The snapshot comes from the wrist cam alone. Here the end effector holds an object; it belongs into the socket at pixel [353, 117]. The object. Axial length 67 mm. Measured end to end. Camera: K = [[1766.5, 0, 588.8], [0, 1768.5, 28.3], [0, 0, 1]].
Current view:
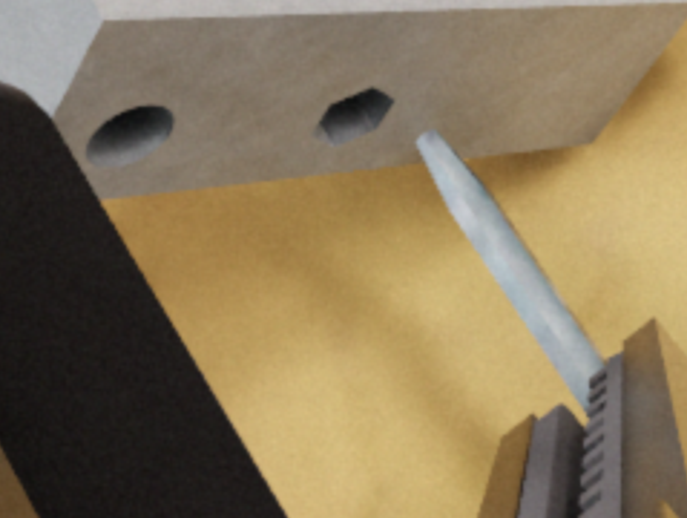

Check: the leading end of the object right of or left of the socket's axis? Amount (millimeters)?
Right, 4.8 mm
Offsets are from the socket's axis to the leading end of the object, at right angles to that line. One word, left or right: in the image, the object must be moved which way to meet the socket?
left
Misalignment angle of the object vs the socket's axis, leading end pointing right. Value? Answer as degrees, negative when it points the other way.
-1
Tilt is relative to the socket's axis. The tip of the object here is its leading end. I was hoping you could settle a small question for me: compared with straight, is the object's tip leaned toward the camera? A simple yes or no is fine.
Yes
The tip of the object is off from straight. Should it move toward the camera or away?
away
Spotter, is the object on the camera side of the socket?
No
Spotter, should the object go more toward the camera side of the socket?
Yes
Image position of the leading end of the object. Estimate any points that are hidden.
(426, 136)
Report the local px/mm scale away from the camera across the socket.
5.4
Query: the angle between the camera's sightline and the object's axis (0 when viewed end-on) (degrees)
67 deg
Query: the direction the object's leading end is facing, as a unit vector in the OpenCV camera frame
[-0.55, -0.74, 0.39]
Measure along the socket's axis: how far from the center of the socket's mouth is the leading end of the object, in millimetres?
1.6 mm
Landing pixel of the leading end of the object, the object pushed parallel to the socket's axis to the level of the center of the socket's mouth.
(418, 124)
